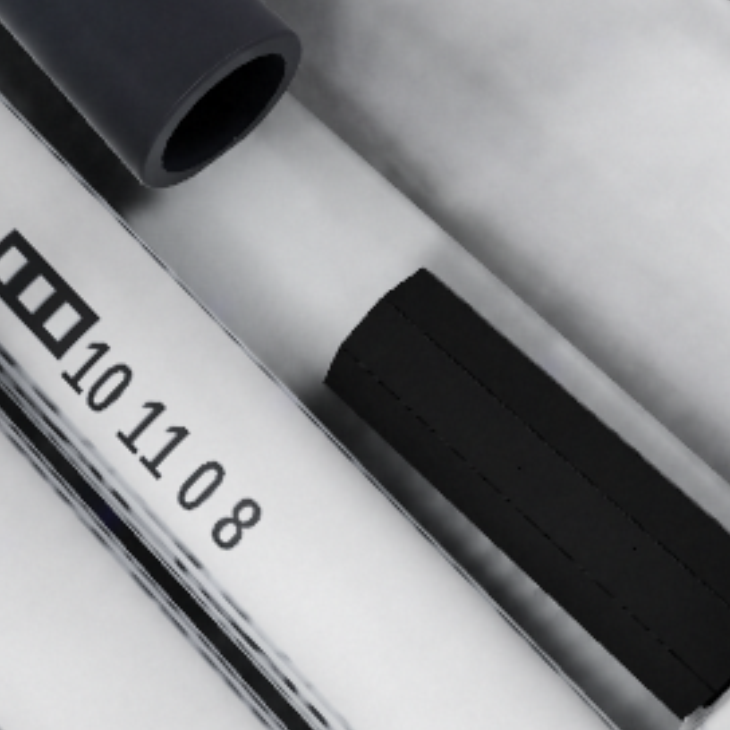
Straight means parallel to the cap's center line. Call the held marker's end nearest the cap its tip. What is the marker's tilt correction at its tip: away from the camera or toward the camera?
The tip needs 6° toward the camera.
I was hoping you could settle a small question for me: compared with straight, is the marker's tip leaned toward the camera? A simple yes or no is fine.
No
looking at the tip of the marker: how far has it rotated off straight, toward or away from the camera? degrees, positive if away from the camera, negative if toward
+6°
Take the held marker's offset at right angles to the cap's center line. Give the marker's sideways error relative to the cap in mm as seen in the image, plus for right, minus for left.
-3 mm
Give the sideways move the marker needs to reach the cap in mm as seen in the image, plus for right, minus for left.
+3 mm
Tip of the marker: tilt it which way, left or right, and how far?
5° to the right
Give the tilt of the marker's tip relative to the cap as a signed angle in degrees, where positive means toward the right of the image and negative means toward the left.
-5°
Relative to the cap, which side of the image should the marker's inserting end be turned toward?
Right
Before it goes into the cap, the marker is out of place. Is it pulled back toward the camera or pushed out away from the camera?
Pulled back
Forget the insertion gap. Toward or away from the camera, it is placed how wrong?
Too much toward the camera
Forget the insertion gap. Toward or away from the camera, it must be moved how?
Away from the camera
